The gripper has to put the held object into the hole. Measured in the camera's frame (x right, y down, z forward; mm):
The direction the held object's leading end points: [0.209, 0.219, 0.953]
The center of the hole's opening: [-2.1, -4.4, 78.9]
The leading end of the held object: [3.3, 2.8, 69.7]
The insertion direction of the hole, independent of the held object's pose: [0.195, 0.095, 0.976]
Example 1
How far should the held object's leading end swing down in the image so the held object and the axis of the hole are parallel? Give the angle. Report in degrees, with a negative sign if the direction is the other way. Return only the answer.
-7

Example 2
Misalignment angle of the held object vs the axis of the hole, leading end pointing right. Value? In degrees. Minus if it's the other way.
1

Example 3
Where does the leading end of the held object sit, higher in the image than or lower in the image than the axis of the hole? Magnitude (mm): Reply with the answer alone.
Lower, 8.0 mm

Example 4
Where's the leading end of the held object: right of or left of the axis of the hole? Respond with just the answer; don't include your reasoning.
Right
